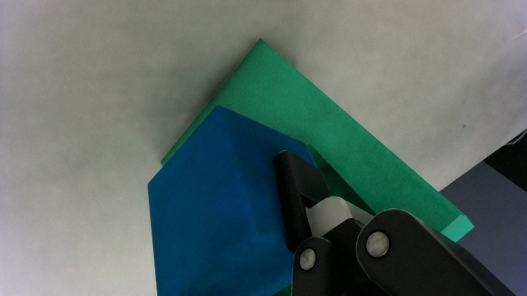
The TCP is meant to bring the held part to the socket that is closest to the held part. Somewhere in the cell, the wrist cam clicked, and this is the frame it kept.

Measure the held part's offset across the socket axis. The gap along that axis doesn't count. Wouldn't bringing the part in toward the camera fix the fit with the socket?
Yes
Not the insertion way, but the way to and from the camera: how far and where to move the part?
4 mm closer to the camera
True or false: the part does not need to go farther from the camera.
True
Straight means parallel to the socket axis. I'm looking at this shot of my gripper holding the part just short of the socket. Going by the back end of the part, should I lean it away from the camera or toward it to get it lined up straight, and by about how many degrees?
Toward the camera, 9°
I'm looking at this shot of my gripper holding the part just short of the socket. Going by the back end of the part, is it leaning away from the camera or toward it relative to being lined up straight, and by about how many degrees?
Away from the camera, 9°
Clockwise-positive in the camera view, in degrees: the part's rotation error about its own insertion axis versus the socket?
12°
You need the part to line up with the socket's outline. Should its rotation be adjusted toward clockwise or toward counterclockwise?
It should be adjusted toward counterclockwise.
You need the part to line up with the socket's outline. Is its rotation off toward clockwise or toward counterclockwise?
It's off toward clockwise.
